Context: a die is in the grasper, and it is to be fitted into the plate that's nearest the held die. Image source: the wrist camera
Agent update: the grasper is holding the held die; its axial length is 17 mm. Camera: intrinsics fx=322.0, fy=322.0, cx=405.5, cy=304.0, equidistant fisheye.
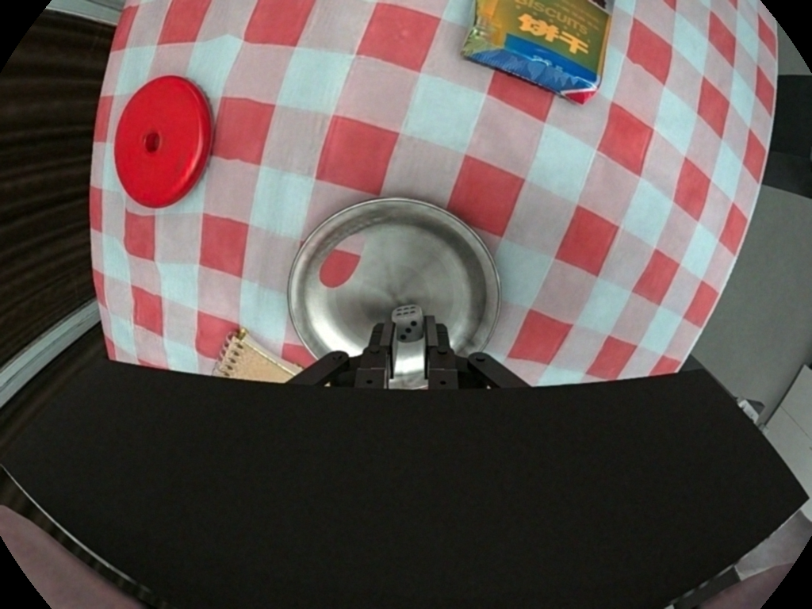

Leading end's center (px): (409, 317)
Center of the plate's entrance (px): (393, 306)
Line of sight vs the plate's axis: 25.5 degrees
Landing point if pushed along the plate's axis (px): (409, 315)
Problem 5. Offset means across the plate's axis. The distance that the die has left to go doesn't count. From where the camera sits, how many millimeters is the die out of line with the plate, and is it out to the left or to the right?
10.4 mm, to the right
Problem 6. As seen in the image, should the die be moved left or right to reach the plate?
Left
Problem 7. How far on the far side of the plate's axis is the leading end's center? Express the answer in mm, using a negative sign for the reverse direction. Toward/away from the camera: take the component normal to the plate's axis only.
5.8
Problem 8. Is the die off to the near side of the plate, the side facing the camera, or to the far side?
far
